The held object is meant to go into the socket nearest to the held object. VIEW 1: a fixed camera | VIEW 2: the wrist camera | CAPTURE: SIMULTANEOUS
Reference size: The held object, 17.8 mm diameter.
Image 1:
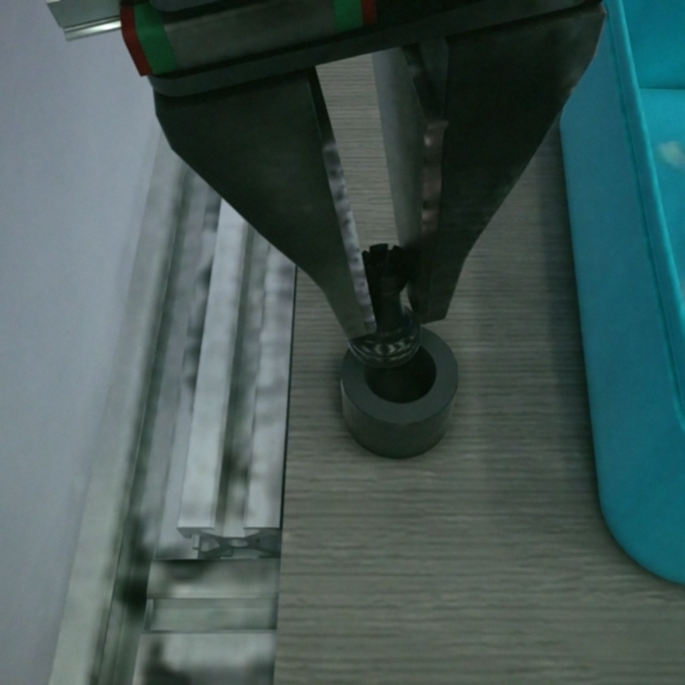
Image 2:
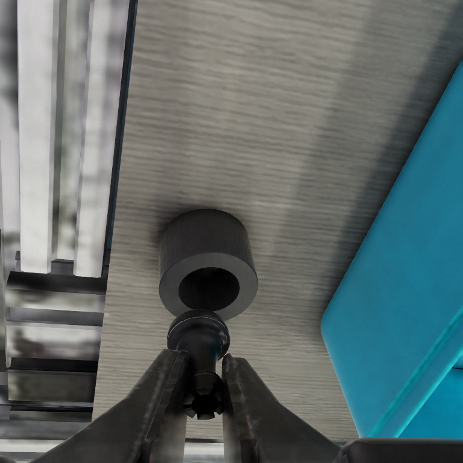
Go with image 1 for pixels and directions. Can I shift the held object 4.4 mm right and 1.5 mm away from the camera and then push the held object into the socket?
Not yet. Tilt the held object's tail end 8 degrees towards the camera, pivoting on its leading end. Then make that move, and guide it straight in.
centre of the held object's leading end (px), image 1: (384, 341)
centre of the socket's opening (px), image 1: (399, 370)
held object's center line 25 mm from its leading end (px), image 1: (384, 267)
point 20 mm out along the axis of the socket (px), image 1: (403, 329)
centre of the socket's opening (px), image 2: (209, 290)
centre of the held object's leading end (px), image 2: (197, 332)
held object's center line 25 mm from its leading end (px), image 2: (204, 397)
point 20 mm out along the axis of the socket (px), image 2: (214, 339)
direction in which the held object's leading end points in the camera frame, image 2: [-0.12, -0.49, 0.86]
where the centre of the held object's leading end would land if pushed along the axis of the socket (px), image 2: (194, 291)
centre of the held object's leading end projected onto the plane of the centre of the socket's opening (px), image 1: (382, 374)

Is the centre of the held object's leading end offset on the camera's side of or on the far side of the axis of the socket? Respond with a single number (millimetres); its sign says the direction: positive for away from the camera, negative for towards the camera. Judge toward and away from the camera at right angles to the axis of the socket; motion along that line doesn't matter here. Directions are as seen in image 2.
0.0

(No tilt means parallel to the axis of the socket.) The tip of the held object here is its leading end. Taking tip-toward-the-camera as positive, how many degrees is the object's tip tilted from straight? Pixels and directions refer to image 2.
-8 degrees

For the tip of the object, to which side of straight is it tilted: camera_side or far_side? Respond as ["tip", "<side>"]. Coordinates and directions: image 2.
["tip", "far_side"]
